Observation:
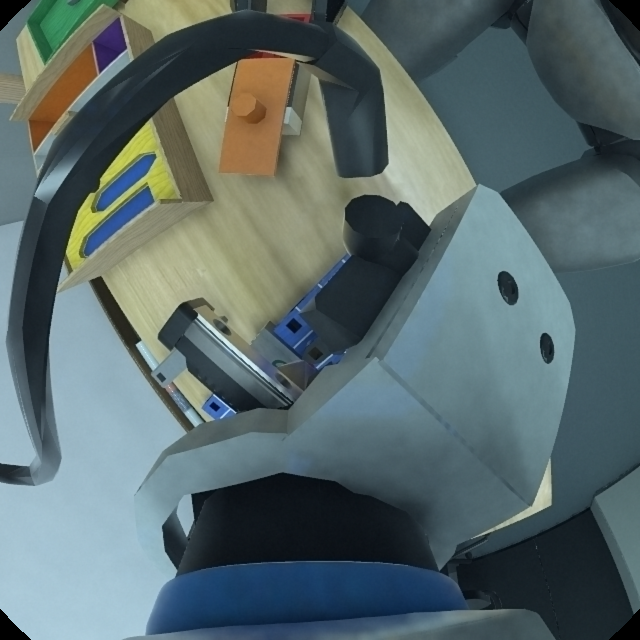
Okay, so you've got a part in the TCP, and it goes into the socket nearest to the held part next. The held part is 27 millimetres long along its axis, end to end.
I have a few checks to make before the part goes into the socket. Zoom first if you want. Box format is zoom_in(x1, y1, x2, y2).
zoom_in(270, 290, 370, 390)
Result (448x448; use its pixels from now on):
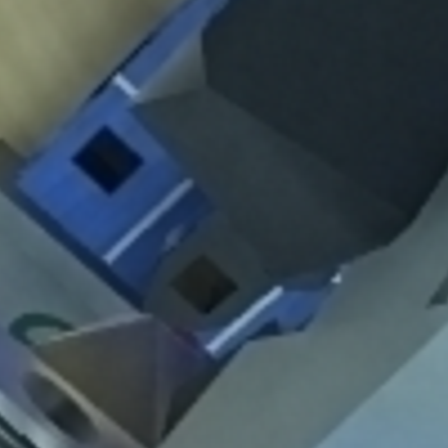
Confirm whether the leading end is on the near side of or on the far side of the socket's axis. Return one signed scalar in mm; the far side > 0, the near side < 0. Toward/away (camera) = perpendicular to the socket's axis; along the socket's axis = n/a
-2
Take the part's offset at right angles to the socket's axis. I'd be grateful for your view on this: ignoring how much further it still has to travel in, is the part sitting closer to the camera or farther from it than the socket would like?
closer
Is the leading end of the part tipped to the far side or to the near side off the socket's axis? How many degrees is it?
Unclear from this view: somewhere between 3° to the near side and 46° to the far side. A closer look or another angle would help.
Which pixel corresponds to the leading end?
(181, 340)
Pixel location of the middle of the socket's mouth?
(203, 285)
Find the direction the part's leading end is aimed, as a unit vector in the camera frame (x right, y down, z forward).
[0.08, -0.30, 0.95]
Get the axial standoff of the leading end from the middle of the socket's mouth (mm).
20
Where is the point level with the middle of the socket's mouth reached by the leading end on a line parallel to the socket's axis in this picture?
(203, 270)
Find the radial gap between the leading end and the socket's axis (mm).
2
